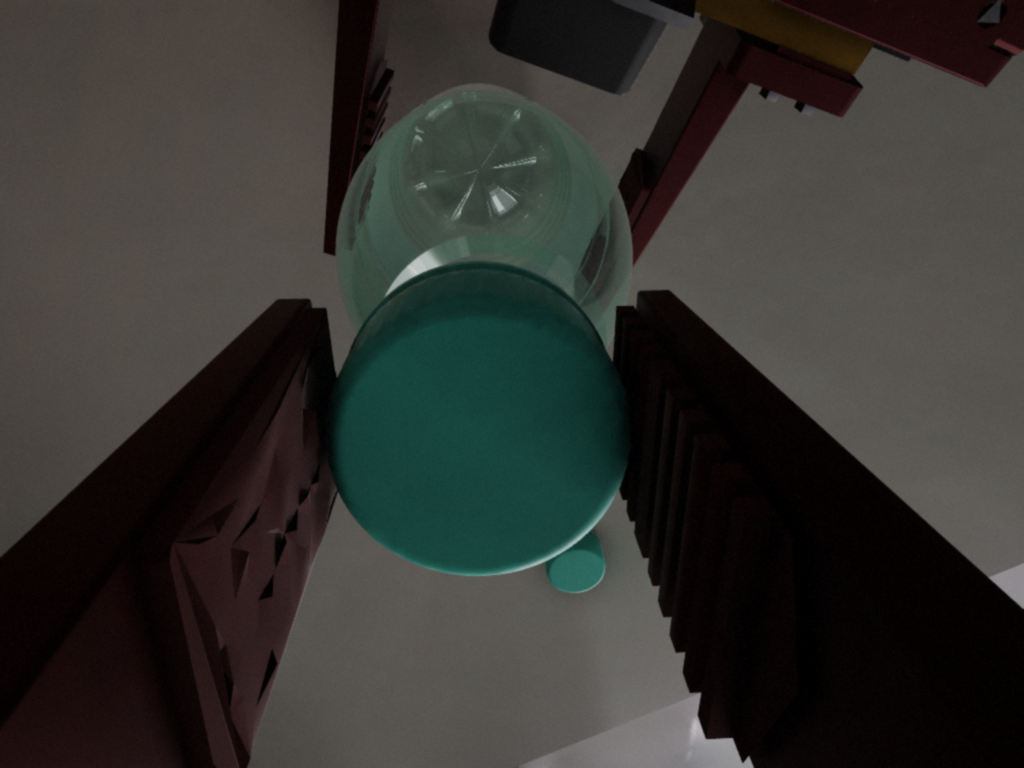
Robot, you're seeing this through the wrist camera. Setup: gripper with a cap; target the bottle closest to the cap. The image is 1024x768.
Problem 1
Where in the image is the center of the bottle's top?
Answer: [491, 351]
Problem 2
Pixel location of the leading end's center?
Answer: [479, 392]
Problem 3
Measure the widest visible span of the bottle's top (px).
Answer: 234
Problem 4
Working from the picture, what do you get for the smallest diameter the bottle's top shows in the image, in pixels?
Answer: 215
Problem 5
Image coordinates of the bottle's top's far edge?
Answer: [494, 452]
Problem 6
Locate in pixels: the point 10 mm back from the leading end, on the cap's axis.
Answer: [479, 423]
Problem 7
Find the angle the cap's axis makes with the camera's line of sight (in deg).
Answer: 21
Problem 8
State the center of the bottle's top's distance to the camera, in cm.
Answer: 9.5 cm
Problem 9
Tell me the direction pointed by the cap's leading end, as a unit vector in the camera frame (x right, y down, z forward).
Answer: [-0.06, -0.34, 0.94]
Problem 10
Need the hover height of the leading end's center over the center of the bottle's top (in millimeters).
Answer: 12.4
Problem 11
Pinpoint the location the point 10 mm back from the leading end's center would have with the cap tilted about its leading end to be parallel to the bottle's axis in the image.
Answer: [479, 431]
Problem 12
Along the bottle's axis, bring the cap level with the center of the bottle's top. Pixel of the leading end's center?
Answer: [478, 353]
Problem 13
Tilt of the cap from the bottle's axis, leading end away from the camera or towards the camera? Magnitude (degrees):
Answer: 5 degrees away
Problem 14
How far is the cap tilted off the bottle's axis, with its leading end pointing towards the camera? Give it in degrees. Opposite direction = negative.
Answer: -5
